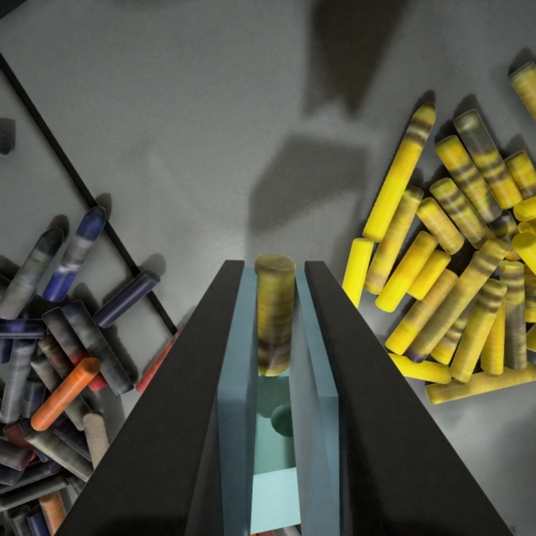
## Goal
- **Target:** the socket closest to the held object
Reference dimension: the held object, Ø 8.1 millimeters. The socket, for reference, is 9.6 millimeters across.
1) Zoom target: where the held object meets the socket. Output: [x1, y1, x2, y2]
[110, 220, 390, 500]
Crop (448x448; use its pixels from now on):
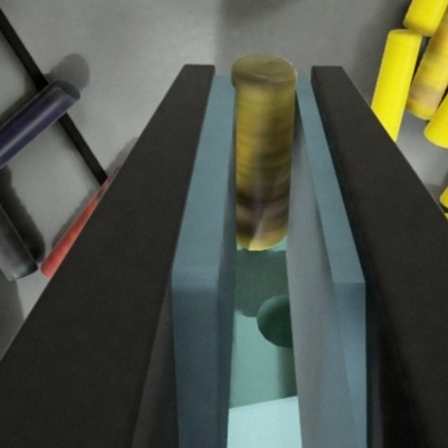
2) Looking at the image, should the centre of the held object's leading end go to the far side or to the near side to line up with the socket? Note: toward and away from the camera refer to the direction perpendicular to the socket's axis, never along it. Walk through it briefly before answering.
Leading end at (259, 237), socket at (286, 320)
Gap along the axis ≈ 19.0 mm
Pushed straight in, it lands at (257, 321)
Its miss has a component of 3.6 px to the near side
Scale that way ≈ 5.51 px/mm
Offset = 3.6 / 5.51 = 0.7 mm
Answer: far side
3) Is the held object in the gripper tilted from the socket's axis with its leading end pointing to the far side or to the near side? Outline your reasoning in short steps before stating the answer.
If it were straight, the held object would be seen about 43° from end-on
It's seen about 48° from end-on
Its rear end leans 48 - 43 = 5° to the far side, so its leading end points to the near side
Answer: near side
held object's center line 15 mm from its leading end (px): (262, 148)
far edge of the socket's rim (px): (287, 294)
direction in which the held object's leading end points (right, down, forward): [-0.02, 0.91, 0.42]
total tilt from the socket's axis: 5 deg
